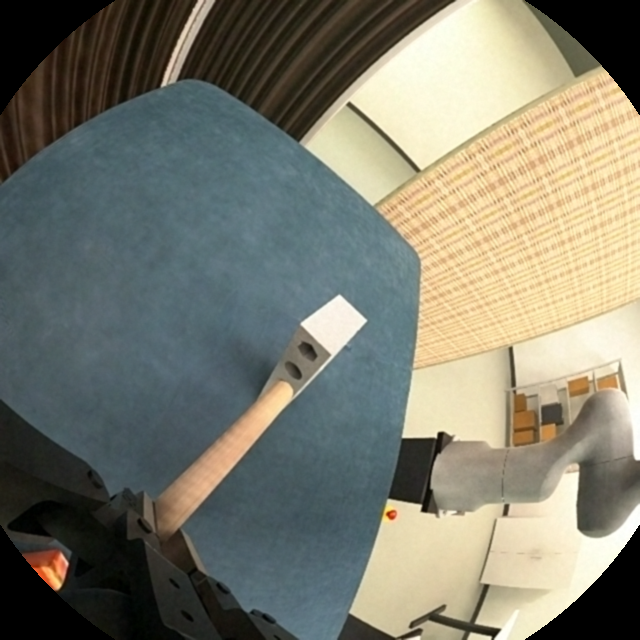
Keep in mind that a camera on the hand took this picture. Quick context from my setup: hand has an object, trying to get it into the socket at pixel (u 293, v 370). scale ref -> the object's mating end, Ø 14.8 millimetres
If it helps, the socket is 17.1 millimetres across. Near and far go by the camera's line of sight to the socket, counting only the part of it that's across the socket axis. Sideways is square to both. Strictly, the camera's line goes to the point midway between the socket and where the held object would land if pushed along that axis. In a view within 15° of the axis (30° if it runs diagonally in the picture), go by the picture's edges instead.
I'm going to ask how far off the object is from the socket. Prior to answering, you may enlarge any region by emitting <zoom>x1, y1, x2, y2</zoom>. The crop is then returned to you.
<zoom>200, 320, 340, 460</zoom>
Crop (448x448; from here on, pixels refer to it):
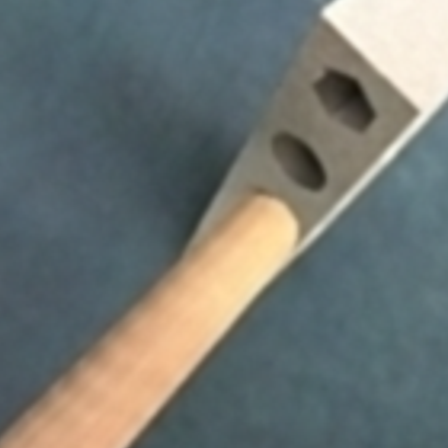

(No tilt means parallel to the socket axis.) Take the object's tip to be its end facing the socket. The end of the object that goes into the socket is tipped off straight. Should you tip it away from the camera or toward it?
toward

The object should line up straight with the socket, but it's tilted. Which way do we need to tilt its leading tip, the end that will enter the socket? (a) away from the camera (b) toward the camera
b

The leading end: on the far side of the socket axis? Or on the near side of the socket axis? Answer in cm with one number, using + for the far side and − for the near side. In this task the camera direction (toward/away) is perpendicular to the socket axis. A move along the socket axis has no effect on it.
-1.17

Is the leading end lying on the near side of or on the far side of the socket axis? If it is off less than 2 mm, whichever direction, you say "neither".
near side

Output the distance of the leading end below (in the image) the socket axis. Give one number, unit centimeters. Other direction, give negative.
+0.55
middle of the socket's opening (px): (298, 162)
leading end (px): (270, 220)
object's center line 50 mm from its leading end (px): (135, 369)
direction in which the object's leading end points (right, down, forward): [0.35, -0.31, 0.88]
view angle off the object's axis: 44°
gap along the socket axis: 2.10 cm
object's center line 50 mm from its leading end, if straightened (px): (93, 377)
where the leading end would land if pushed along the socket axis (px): (333, 163)
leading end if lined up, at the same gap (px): (236, 216)
